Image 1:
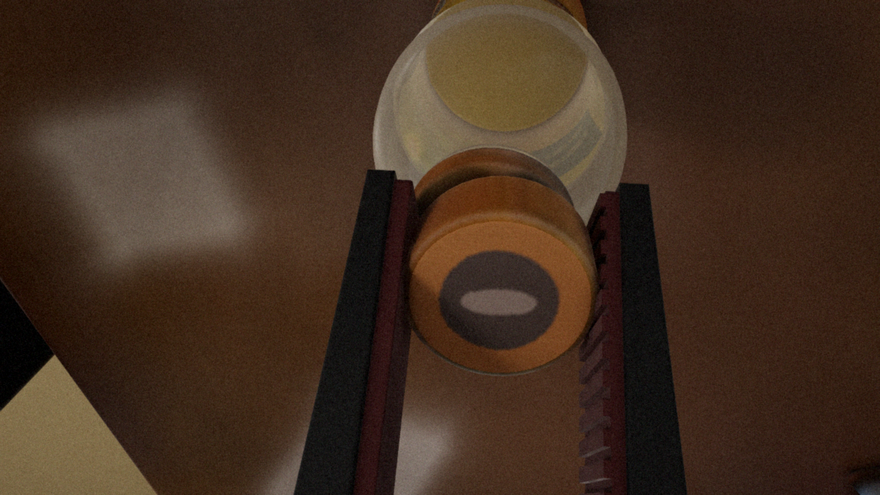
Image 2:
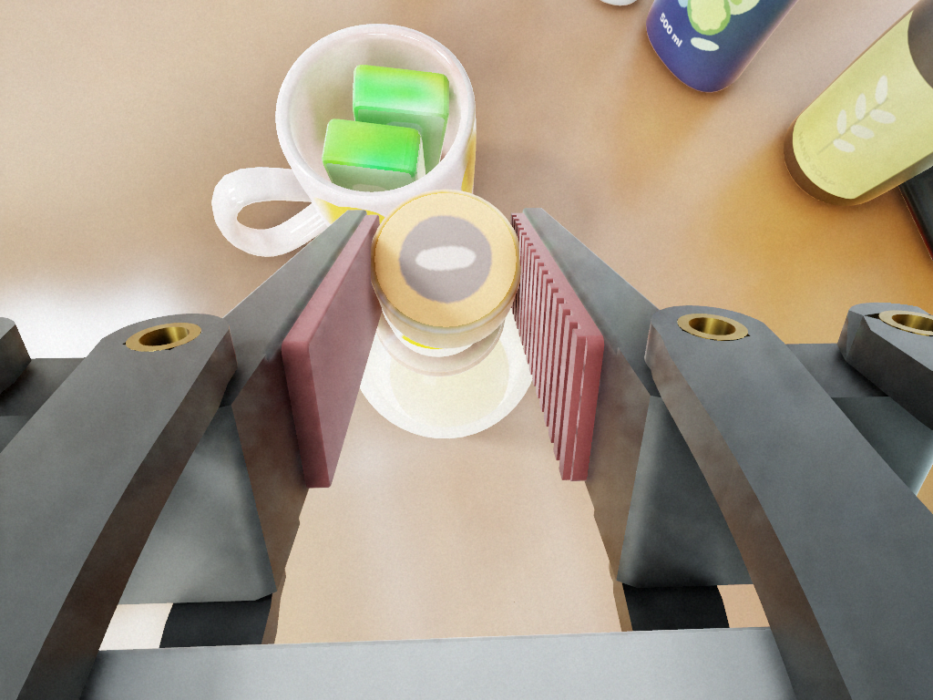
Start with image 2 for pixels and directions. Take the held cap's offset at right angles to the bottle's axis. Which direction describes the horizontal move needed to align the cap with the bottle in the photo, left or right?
Left
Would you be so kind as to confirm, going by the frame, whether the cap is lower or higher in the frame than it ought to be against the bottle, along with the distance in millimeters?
Higher, 3 mm
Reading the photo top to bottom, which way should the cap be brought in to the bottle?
Toward the bottom
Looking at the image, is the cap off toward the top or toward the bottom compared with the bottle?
It's off toward the top of the image.
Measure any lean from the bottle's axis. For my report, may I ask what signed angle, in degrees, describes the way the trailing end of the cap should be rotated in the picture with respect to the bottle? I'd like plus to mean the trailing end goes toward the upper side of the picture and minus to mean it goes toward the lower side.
-2°
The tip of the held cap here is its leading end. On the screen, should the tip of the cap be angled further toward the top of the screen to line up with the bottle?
Yes
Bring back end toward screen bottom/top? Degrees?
Toward screen bottom, 2°
